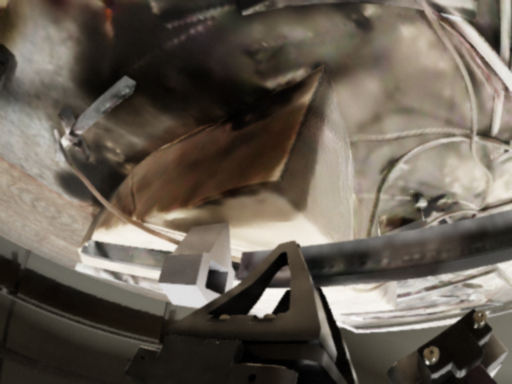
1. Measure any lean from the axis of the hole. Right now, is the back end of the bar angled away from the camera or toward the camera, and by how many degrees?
Toward the camera, 4.2 degrees

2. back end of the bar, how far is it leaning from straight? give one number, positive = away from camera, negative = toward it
-4.2°

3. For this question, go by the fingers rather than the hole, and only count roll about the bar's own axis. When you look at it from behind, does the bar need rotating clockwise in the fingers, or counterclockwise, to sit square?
clockwise

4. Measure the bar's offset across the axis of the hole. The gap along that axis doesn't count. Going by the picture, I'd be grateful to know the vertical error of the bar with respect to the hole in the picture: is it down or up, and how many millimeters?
Up, 5 mm

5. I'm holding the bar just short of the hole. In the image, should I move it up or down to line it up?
down

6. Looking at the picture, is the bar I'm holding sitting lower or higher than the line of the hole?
higher

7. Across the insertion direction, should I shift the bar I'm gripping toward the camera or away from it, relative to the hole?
I should shift it away from the camera.
